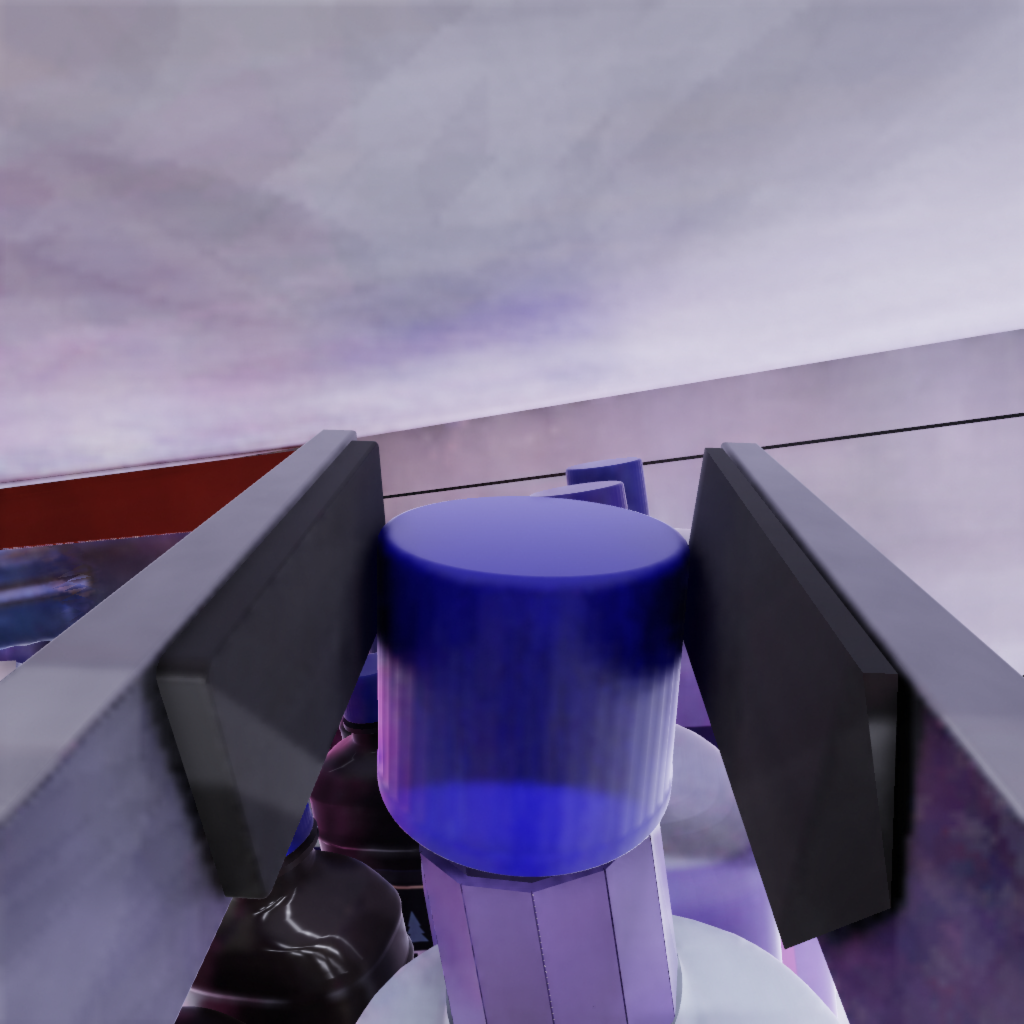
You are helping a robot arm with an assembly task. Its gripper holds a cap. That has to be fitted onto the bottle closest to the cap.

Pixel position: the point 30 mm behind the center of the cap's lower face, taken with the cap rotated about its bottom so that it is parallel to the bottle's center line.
(488, 546)

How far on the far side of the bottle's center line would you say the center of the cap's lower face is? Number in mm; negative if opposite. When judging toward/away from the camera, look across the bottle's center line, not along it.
-0.1

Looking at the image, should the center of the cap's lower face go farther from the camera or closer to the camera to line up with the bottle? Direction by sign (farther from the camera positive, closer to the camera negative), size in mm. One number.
0.1

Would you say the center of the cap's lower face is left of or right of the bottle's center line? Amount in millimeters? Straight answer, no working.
Left, 0.3 mm

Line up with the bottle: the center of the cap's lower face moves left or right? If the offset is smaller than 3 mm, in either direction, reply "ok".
ok

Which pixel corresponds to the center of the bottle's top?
(532, 798)

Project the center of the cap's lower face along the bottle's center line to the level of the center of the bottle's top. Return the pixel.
(530, 799)

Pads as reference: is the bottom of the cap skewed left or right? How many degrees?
0°

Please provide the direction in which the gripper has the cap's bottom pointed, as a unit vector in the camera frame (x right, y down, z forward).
[-0.03, 0.97, 0.24]

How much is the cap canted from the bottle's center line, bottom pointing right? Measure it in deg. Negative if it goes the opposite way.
-10

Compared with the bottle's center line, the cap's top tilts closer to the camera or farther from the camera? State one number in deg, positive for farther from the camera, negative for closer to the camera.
-6

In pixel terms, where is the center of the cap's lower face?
(523, 758)

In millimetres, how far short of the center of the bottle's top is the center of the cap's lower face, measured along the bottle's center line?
6.2 mm

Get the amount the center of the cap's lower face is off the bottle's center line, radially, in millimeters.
0.4 mm
